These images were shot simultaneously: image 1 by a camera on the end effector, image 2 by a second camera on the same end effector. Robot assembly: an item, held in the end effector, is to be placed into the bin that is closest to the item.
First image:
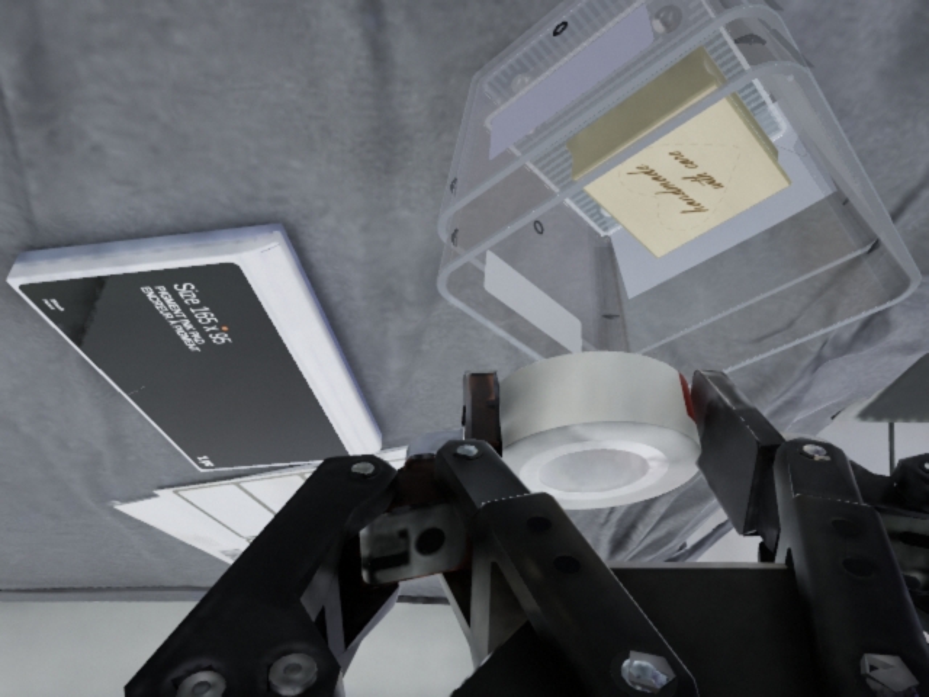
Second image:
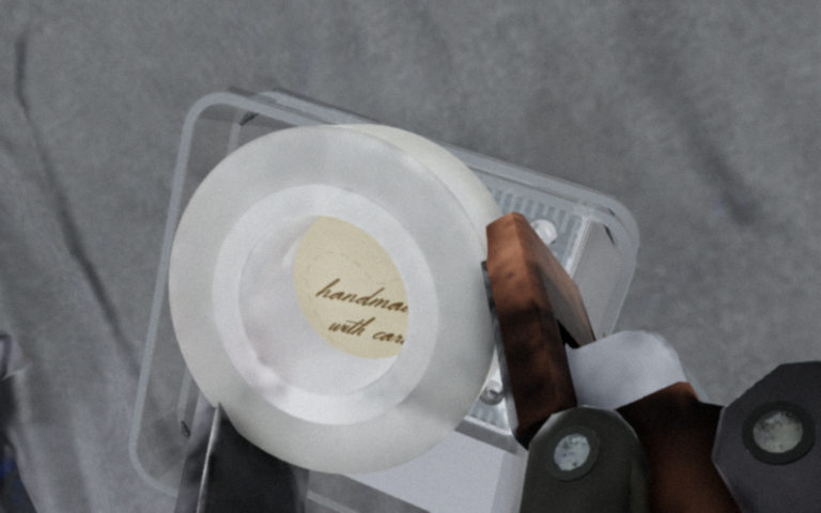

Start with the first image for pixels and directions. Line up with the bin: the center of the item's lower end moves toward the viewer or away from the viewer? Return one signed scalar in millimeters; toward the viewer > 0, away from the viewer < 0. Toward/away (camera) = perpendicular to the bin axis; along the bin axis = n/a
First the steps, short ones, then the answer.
The first image: leading end at (584, 405), bin at (680, 286)
The second image: leading end at (366, 281), bin at (347, 367)
Let g be the gap along the axis, d the offset away from the first image's camera, and s the offset to the right in the first image
s ≈ -30.6 mm
In the first image it looks 23.7 mm out along the axis: 0.79 g + 0.61 d + 0.06 s = 23.7
In the second image it looks -8.7 mm across the axis (down is positive): -1.0 d + 0.09 s = -8.7
Solving: g = 27.7 mm, d = 5.9 mm
Answer: 5.9

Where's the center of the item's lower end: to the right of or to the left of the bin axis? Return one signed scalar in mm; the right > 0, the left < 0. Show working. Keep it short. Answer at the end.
Leading end at (584, 405), bin at (680, 286)
Gap along the axis ≈ 27.8 mm
Pushed straight in, it lands at (573, 322)
Its miss has a component of 112.1 px to the left
Scale that way ≈ 3.67 px/mm
Offset = 112.1 / 3.67 = 30.5 mm
Answer: -30.5

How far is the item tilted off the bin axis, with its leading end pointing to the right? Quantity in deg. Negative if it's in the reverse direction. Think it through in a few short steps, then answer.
Leading end at (584, 405)
10 mm back along its center line: (589, 439)
If it were straight, that would be at (589, 438)
The difference has a component of 0.7 px to the left
At about 3.92 px/mm, that's 0.7 / 3.92 = 0.2 mm
Its back end leans asin(0.2 / 10) = 1° that way, so its leading end points to the right
Answer: 1

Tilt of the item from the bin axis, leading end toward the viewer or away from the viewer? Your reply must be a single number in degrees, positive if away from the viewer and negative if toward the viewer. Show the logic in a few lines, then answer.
Leading end at (584, 405)
10 mm back along its center line: (589, 439)
If it were straight, that would be at (589, 438)
The difference has a component of 0.6 px away from the viewer
At about 1.85 px/mm, that's 0.6 / 1.85 = 0.3 mm
Its back end leans asin(0.3 / 10) = 2° that way, so its leading end points toward the viewer
Answer: -2
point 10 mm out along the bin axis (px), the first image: (688, 315)
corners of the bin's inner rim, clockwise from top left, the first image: (433, 283), (785, 58), (918, 290), (622, 412)
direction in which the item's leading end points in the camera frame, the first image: [-0.01, -0.83, 0.55]
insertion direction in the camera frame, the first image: [-0.02, -0.81, 0.58]
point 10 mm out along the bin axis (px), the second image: (329, 383)
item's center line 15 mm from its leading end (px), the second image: (331, 301)
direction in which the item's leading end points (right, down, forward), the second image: [0.31, -0.17, 0.94]
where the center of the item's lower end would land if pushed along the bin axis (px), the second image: (414, 249)

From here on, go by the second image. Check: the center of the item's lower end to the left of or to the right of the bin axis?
right
